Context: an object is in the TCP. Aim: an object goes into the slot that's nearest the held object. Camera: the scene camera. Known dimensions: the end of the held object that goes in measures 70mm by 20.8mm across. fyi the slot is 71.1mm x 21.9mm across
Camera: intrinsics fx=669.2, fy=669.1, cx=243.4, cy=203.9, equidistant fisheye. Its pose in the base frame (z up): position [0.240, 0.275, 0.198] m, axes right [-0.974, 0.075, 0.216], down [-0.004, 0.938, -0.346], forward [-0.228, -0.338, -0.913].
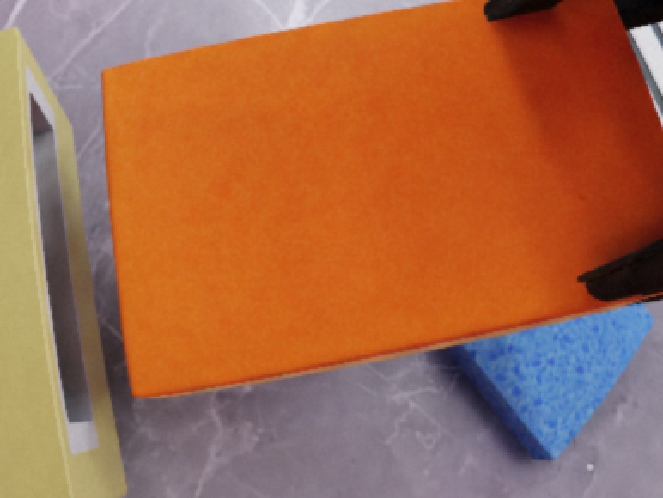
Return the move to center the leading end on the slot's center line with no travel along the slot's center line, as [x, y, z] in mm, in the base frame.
[-0.5, 2.0, -1.1]

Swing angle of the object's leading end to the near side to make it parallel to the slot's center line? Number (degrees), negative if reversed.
9.7

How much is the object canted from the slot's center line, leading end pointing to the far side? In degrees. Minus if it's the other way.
9.7

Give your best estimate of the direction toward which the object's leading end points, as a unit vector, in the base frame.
[0.93, 0.06, -0.37]

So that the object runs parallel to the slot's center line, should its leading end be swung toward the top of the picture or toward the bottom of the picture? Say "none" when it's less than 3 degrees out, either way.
none

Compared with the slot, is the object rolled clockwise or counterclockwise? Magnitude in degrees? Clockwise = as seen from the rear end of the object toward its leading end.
0.9 degrees clockwise

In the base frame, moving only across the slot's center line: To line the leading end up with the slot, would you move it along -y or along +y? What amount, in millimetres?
2.0 mm +y
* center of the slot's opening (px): [56, 256]
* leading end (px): [123, 233]
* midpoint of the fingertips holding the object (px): [515, 163]
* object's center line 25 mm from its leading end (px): [238, 211]
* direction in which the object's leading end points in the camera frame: [-0.98, 0.18, 0.11]
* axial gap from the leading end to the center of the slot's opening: 15.2 mm
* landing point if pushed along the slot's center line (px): [54, 246]
